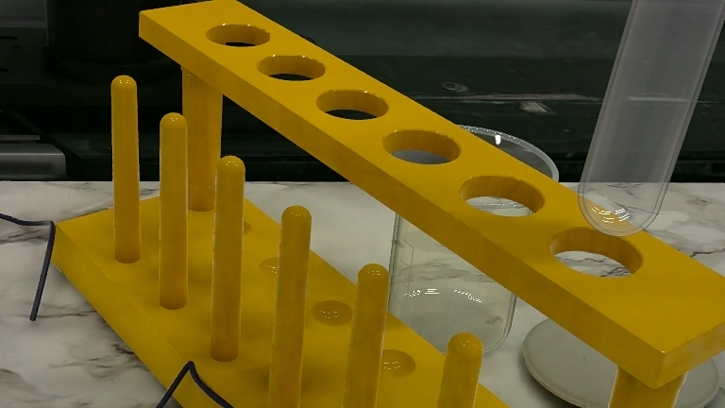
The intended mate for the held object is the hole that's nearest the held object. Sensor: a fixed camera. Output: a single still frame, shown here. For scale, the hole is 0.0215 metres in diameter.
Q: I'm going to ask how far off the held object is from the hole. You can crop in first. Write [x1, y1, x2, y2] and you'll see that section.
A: [355, 0, 725, 370]
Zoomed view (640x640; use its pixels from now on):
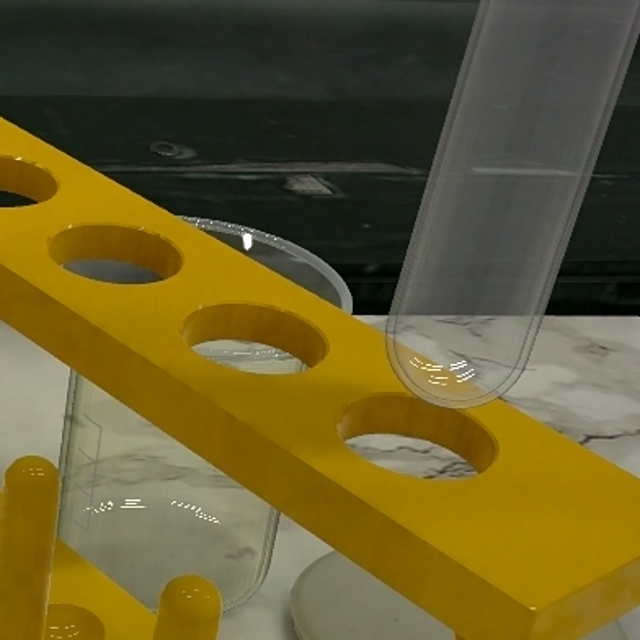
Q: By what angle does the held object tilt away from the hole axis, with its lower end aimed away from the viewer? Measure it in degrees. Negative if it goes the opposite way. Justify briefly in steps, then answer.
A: If it were straight, the held object would be seen about 62° from end-on
It's seen about 64° from end-on
Its back end leans 64 - 62 = 2° away from the viewer, so its lower end points toward the viewer
=> -2
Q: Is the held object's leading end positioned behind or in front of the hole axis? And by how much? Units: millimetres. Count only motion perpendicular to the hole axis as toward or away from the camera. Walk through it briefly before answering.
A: Lower end at (438, 398), hole at (416, 434)
Gap along the axis ≈ 4.7 mm
Pushed straight in, it lands at (431, 427)
Its miss has a component of 10.4 px away from the viewer
Scale that way ≈ 3.51 px/mm
Offset = 10.4 / 3.51 = 3.0 mm
=> behind, 3.0 mm
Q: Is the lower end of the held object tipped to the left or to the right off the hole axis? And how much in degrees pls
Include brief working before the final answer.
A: Lower end at (438, 398)
50 mm back along its center line: (545, 58)
If it were straight, that would be at (520, 57)
The difference has a component of 24.8 px to the right
At about 8.21 px/mm, that's 24.8 / 8.21 = 3.0 mm
Its back end leans asin(3.0 / 50) = 3° that way, so its lower end points to the left
=> left, 3°
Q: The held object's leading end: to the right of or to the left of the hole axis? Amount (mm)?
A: right, 1.8 mm
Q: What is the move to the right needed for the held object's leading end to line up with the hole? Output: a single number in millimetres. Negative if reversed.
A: -1.8
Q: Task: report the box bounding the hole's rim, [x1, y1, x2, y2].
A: [336, 394, 496, 478]
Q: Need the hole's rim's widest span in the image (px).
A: 163 px
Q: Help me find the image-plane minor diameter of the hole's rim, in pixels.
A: 78 px
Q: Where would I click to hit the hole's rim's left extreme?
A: (337, 415)
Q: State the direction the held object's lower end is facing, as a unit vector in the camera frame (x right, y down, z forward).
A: [-0.16, 0.87, 0.47]
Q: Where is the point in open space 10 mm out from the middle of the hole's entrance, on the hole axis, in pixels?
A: (431, 372)
